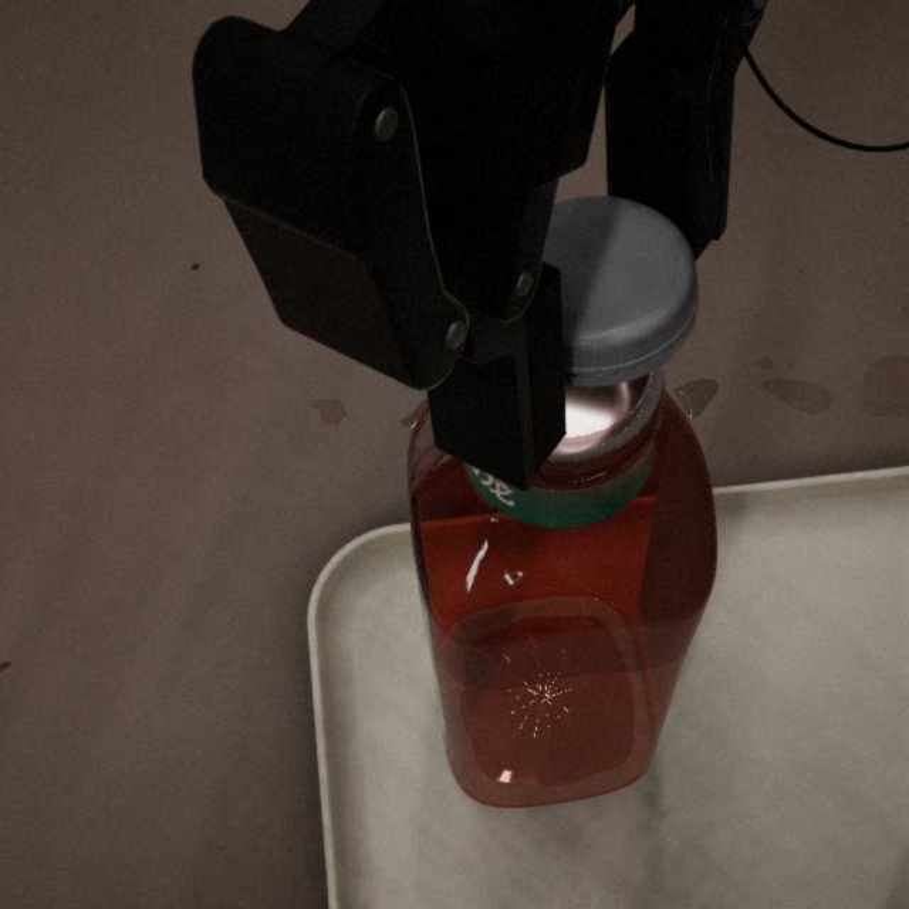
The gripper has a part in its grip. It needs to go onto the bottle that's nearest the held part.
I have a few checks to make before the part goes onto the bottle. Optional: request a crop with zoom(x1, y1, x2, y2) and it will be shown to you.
zoom(360, 80, 760, 480)
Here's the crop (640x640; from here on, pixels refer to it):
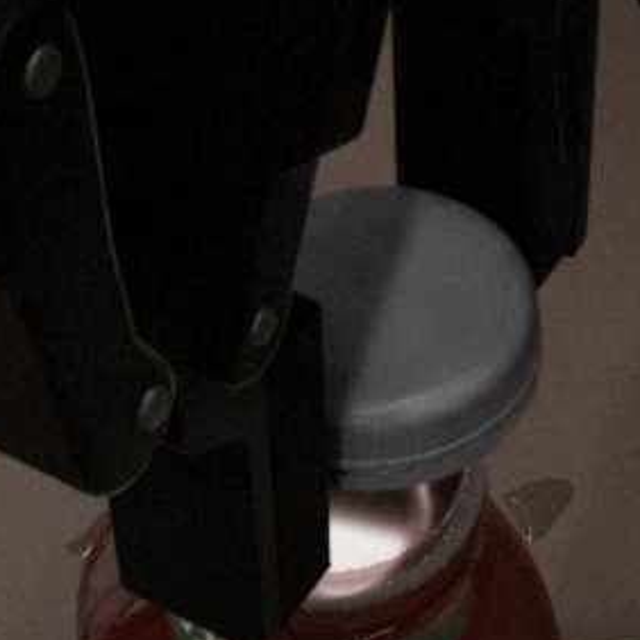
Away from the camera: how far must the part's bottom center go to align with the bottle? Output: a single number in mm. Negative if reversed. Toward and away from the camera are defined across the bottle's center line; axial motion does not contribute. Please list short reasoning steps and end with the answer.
Bottom at [374, 362], bottle at [327, 404]
Gap along the axis ≈ 6.7 mm
Pushed straight on, it lands at [371, 390]
Its miss has a component of 16.9 px further from the camera
Scale that way ≈ 7.02 px/mm
Offset = 16.9 / 7.02 = 2.4 mm
=> -2.4
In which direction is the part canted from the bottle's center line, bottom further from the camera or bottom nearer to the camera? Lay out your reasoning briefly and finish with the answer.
If it were straight, the part would be seen about 31° from end-on
It's seen about 41° from end-on
Its upper end leans 41 - 31 = 10° further from the camera, so its bottom points nearer to the camera
=> nearer
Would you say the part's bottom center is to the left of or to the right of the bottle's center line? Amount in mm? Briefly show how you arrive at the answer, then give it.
Bottom at [374, 362], bottle at [327, 404]
Gap along the axis ≈ 6.7 mm
Pushed straight on, it lands at [371, 390]
Its miss has a component of 43.3 px to the right
Scale that way ≈ 8.14 px/mm
Offset = 43.3 / 8.14 = 5.3 mm
=> 5.3 mm right
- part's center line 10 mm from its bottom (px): [370, 306]
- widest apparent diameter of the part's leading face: 331 px
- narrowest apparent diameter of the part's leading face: 249 px
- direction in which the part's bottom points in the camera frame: [0.11, 0.59, 0.80]
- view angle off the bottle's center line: 30°
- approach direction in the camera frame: [0.03, 0.44, 0.90]
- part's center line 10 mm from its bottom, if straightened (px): [377, 318]
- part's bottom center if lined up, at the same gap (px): [329, 376]
